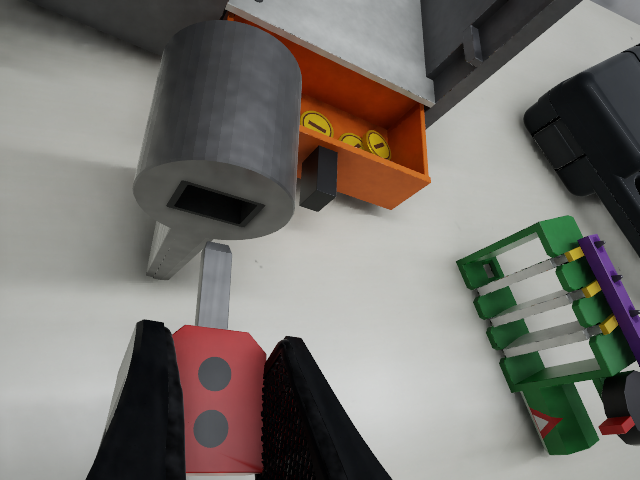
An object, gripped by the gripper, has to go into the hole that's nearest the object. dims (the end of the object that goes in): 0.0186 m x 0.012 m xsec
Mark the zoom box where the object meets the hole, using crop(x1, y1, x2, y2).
crop(40, 100, 420, 480)
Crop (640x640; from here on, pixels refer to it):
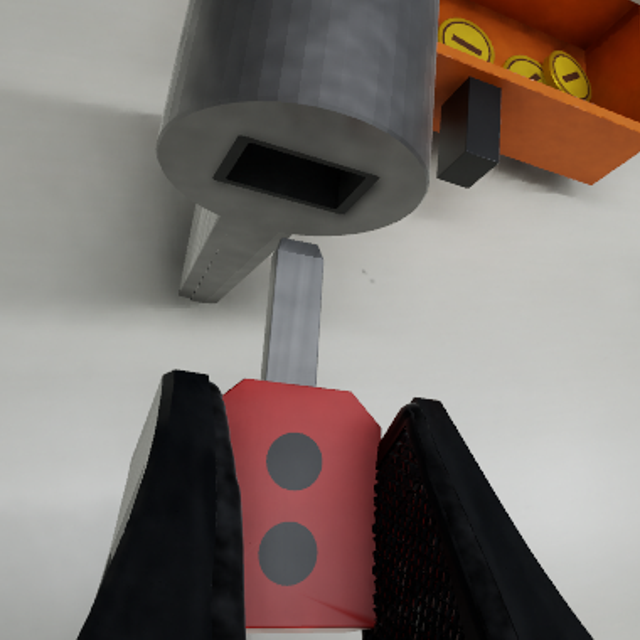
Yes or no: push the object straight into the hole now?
No. Swing the object's rear end 3° to the left and 2° further from the camera, pivoting on its leading end. Shift the object 2 mm to the left and 1 mm further from the camera. Then push it straight in.
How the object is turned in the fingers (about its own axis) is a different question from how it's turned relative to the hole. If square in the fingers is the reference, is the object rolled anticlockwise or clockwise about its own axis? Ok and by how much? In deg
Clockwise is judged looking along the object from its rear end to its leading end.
0°
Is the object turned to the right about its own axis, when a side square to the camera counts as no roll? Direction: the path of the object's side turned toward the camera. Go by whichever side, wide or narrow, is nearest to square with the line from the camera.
Yes
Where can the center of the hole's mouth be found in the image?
[295, 178]
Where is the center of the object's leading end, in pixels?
[299, 241]
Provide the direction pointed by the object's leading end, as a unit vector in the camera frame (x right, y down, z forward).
[-0.03, -0.88, 0.47]
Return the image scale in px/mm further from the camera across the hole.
2.8
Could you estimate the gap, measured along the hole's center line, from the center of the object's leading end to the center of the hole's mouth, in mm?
12 mm
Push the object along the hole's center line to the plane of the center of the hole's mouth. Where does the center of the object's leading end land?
[307, 177]
